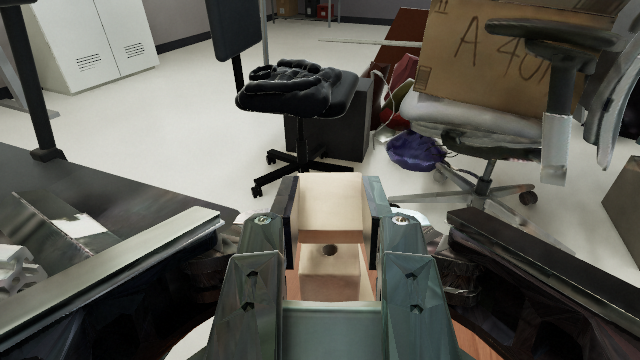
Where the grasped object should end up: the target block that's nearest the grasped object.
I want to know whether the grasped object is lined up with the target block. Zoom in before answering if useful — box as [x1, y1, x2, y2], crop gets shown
[260, 150, 420, 310]
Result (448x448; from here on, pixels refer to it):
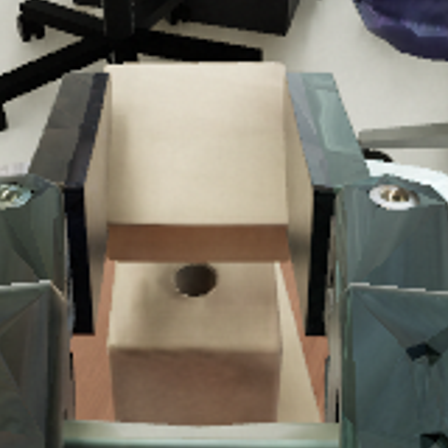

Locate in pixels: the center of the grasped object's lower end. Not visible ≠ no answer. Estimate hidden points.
(195, 182)

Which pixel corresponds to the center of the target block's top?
(195, 278)

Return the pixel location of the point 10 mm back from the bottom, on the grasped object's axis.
(195, 152)

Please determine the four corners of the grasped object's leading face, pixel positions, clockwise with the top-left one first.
(110, 109), (279, 107), (291, 263), (102, 264)

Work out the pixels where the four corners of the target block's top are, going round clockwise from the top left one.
(119, 217), (272, 219), (285, 349), (105, 346)

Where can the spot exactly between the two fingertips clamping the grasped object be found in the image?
(196, 130)

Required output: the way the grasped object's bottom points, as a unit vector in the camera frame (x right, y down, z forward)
[0.02, 0.56, 0.83]

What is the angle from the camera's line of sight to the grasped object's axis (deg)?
28°

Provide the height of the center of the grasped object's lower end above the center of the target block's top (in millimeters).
21 mm

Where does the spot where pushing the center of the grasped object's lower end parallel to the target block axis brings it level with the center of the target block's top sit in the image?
(194, 271)

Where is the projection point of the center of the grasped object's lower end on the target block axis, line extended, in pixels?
(196, 188)

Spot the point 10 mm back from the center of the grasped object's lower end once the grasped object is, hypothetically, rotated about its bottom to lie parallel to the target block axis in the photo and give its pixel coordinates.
(196, 135)

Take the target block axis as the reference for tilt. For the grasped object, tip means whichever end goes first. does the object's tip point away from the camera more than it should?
yes

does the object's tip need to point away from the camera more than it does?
no

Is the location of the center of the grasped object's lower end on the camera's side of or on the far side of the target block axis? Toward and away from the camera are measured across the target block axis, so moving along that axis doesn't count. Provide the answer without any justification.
Far side

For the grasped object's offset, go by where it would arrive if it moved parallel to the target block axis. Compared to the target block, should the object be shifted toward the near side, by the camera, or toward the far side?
Toward the near side, 2 mm.

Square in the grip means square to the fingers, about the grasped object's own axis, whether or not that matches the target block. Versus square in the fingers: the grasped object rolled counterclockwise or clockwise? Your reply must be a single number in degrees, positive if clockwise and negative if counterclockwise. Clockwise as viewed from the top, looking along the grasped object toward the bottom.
-1

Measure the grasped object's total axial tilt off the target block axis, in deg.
21°
